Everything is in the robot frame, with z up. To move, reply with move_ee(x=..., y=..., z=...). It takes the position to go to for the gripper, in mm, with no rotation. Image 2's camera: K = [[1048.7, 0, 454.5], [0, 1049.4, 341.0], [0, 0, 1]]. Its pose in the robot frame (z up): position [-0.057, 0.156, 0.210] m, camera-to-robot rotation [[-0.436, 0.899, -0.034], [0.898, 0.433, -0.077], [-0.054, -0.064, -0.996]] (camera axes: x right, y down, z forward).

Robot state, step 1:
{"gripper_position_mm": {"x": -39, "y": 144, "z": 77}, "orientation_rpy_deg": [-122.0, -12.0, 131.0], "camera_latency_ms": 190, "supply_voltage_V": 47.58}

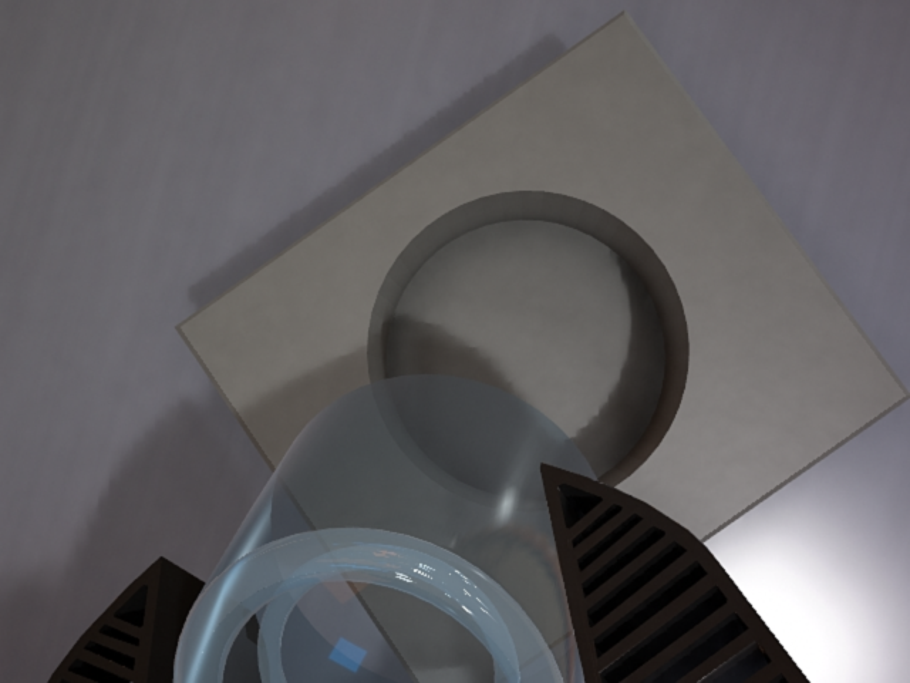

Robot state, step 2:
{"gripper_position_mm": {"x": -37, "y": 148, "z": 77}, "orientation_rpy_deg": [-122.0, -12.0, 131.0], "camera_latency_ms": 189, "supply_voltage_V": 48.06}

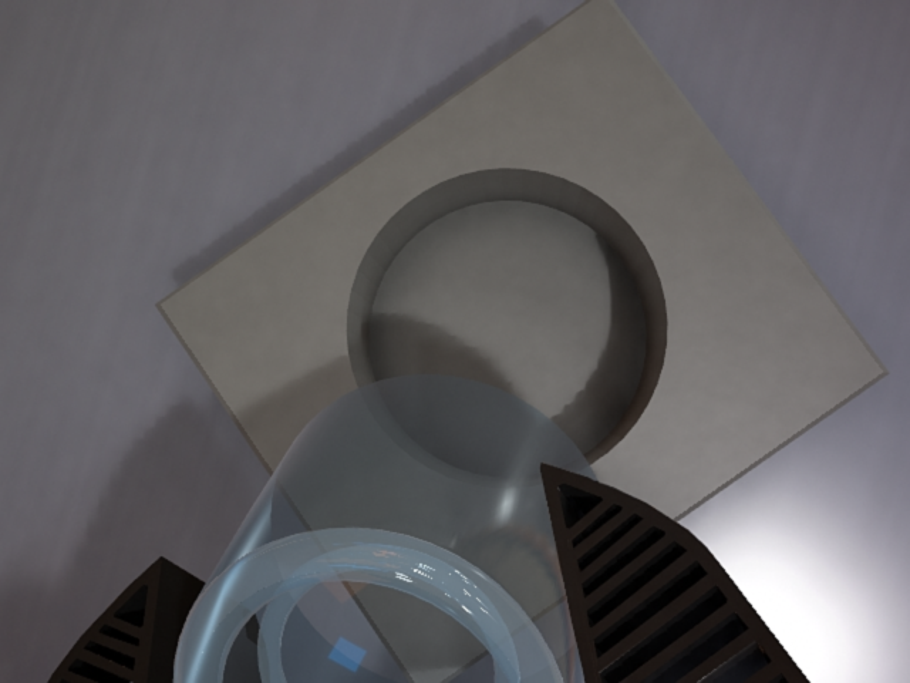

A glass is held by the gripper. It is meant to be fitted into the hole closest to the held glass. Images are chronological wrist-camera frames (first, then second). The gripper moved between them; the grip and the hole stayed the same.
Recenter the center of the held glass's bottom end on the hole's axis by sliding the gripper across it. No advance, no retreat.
move_ee(x=-70, y=143, z=77)

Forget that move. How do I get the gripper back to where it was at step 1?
move_ee(x=-39, y=144, z=77)
